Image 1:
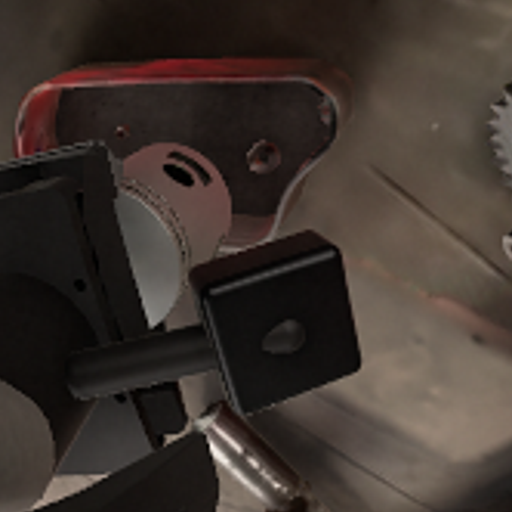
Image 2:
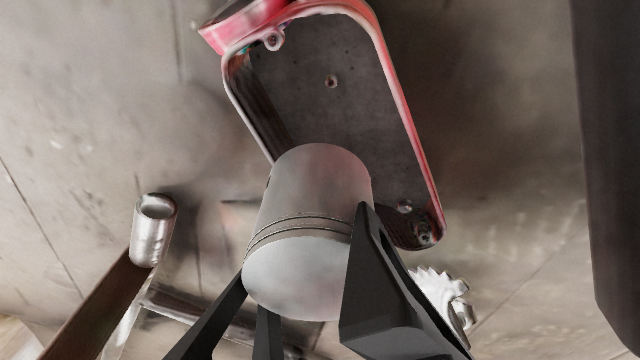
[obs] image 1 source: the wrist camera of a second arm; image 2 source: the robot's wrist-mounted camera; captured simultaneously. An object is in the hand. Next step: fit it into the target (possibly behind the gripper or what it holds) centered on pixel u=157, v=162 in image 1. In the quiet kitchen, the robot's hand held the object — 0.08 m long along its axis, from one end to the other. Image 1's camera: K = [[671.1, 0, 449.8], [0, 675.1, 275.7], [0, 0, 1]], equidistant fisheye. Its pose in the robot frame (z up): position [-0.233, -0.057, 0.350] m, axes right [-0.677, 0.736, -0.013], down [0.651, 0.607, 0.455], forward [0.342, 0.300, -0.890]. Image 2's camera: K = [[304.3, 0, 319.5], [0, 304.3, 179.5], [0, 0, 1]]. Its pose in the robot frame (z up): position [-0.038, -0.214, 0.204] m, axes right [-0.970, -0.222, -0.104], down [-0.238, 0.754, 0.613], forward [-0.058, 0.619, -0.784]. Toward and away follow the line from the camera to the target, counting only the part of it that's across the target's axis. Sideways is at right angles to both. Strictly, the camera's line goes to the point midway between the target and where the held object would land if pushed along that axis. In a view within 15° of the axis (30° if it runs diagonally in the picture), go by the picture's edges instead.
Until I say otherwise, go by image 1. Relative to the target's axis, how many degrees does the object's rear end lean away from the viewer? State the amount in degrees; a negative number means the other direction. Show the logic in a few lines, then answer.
If it were straight, the object would be seen about 32° from end-on
It's seen about 29° from end-on
Its rear end leans 32 - 29 = 3° toward the viewer, so its leading end points away from the viewer
Answer: -3
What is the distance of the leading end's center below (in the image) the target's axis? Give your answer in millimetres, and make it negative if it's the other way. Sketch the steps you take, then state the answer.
Leading end at (170, 207), target at (157, 162)
Gap along the axis ≈ 3.2 mm
Pushed straight in, it lands at (173, 204)
Its miss has a component of 42.2 px toward the bottom of the picture
Scale that way ≈ 1.93 px/mm
Offset = 42.2 / 1.93 = 21.9 mm
Answer: 21.9
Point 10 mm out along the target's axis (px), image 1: (149, 168)
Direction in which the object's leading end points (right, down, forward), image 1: [-0.01, -0.40, 0.91]
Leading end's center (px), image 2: (319, 186)
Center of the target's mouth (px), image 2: (347, 165)
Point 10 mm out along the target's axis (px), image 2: (347, 175)
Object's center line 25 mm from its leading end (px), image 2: (317, 213)
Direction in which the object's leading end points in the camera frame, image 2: [0.04, -0.61, 0.79]
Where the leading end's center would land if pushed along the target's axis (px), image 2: (320, 183)
